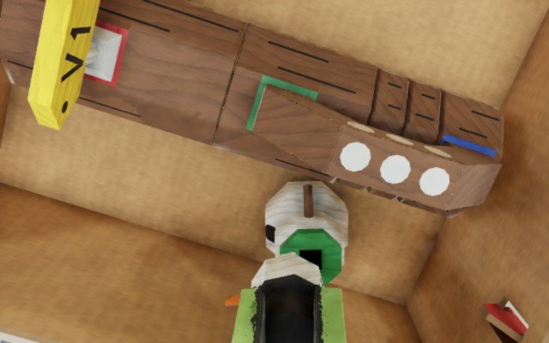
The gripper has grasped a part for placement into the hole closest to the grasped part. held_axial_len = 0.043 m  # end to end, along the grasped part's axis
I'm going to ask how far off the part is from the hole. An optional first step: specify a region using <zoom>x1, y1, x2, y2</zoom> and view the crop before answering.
<zoom>250, 190, 380, 320</zoom>
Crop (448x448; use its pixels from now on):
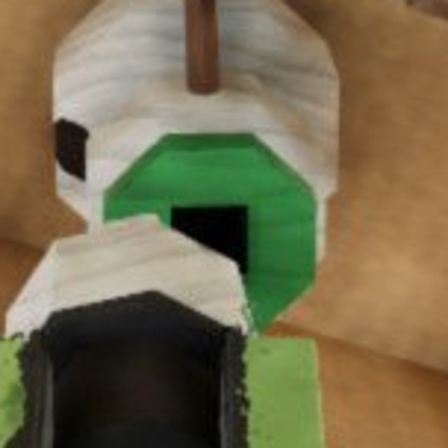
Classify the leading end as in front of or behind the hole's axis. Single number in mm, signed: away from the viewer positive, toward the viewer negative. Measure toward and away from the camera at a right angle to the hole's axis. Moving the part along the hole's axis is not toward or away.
-6
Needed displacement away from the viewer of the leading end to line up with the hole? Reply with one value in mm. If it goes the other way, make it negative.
6
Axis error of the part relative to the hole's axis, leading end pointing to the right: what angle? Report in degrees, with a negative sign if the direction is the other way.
1
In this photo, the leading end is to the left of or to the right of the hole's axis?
left
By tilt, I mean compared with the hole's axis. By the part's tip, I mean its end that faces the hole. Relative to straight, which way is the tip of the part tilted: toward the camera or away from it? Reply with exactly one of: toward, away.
toward
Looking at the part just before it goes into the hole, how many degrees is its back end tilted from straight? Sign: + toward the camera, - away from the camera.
-4°
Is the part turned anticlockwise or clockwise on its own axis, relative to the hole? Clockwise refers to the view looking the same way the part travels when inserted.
anticlockwise
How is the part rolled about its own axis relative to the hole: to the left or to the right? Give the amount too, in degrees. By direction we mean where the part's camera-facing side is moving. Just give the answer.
left, 13°
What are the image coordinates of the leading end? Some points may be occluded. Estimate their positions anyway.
(131, 238)
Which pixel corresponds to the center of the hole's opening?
(210, 246)
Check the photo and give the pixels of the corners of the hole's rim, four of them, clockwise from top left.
(166, 207), (254, 205), (254, 284), (166, 286)
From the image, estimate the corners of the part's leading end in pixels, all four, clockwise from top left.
(94, 219), (152, 206), (167, 256), (109, 269)
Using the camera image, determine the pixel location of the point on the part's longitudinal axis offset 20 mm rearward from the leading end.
(133, 345)
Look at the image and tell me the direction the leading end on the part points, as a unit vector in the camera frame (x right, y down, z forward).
[0.01, -0.38, 0.93]
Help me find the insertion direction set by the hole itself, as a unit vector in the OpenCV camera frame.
[0.01, -0.31, 0.95]
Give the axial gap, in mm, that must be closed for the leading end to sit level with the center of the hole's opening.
8 mm
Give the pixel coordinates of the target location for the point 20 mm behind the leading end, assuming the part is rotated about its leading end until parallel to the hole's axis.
(135, 332)
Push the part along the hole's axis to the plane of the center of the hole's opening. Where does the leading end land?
(129, 203)
